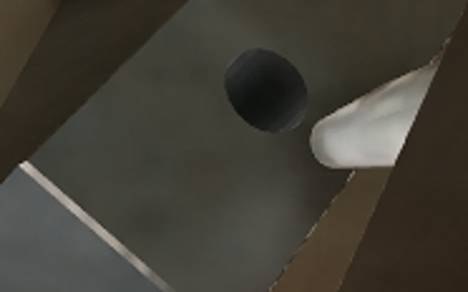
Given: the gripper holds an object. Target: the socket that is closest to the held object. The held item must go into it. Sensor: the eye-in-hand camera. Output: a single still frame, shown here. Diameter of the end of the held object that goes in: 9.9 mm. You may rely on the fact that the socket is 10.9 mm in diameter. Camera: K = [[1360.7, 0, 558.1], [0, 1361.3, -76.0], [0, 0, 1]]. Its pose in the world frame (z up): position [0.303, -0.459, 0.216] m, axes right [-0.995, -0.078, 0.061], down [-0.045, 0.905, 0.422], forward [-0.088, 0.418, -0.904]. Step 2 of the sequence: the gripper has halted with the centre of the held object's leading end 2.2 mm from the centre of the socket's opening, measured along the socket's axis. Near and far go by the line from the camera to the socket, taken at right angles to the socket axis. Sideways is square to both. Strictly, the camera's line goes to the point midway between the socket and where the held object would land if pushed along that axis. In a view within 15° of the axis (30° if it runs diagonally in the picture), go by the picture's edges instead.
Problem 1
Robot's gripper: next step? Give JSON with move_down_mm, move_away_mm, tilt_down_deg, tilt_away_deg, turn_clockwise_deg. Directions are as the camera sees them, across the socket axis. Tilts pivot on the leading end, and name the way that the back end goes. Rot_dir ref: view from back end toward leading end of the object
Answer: {"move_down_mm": -9.7, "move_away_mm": -0.5, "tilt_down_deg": -11, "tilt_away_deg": 14, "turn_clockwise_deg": 0}
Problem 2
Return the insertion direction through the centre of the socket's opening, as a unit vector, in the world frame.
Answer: [0.53, 0.76, -0.36]
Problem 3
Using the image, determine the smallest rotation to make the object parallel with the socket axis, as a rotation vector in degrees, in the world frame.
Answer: [15, -8, 5]
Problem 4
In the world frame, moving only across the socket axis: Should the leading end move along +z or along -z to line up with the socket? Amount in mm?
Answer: 2.9 mm -z
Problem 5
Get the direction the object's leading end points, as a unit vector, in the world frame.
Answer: [0.53, 0.59, -0.61]
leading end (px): x=333, y=142
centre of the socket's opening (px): x=267, y=90
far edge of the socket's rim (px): x=295, y=67
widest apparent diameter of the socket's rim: 94 px
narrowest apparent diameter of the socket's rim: 74 px
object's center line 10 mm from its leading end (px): x=376, y=129
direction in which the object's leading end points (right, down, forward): [-0.61, 0.26, 0.75]
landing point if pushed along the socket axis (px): x=323, y=149
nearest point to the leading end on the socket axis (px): x=276, y=81
